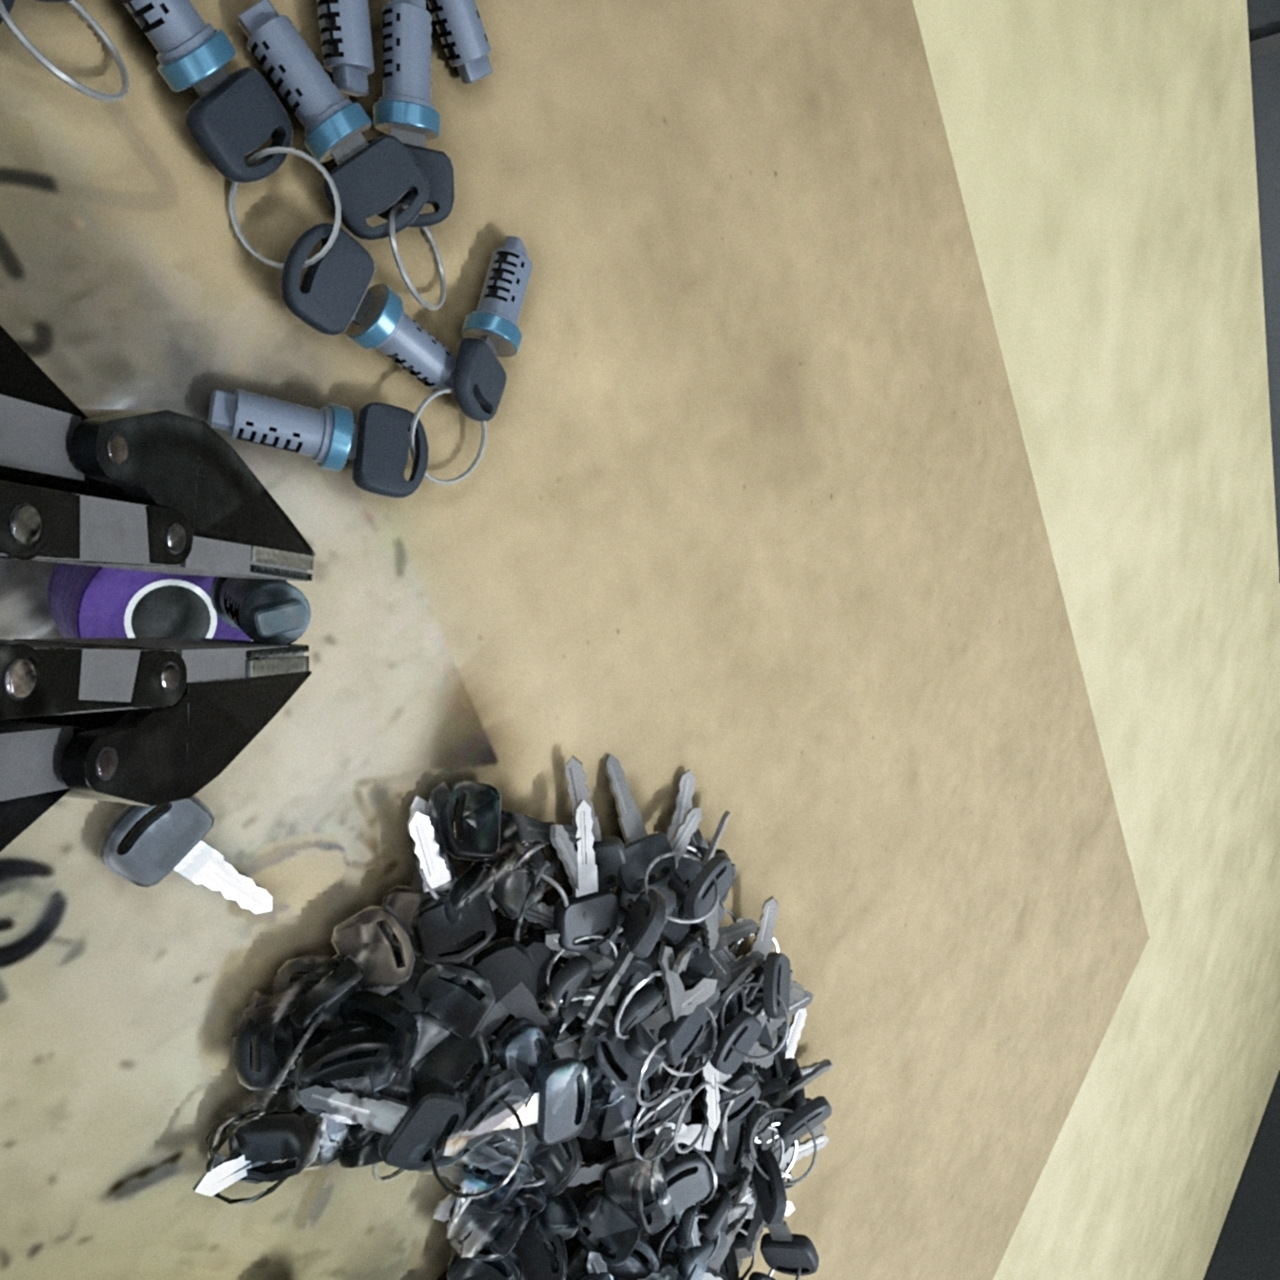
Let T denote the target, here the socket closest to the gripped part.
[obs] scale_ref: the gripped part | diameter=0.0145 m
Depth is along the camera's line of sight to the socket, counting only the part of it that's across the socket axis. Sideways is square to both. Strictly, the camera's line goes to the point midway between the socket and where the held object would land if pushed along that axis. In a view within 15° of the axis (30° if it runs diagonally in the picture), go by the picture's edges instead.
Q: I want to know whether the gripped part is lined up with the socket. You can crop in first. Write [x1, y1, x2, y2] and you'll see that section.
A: [70, 420, 400, 750]
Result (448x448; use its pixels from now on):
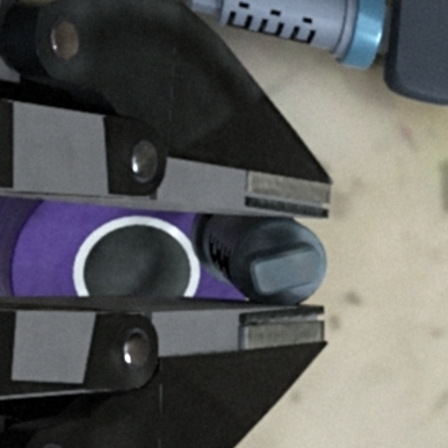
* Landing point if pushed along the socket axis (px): (213, 223)
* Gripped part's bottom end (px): (242, 235)
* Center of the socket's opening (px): (138, 272)
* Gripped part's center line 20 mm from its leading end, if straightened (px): (286, 253)
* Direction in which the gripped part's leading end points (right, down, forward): [-0.57, -0.20, 0.80]
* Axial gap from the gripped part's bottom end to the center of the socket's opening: 15 mm
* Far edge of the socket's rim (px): (185, 294)
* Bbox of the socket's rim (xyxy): [82, 224, 191, 320]
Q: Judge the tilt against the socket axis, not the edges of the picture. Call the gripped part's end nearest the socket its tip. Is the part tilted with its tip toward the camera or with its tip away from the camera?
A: It's tilted 5° with its tip away from the camera.
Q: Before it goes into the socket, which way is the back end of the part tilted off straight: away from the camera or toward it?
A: The back end is tilted 5° toward the camera.
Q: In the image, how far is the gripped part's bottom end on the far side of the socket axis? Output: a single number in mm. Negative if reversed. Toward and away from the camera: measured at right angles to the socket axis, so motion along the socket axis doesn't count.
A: 6
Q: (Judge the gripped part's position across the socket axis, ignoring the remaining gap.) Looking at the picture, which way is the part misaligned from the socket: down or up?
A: Up
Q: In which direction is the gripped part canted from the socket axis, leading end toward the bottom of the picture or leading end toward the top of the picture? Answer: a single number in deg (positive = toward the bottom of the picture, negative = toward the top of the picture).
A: -4
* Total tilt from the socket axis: 6°
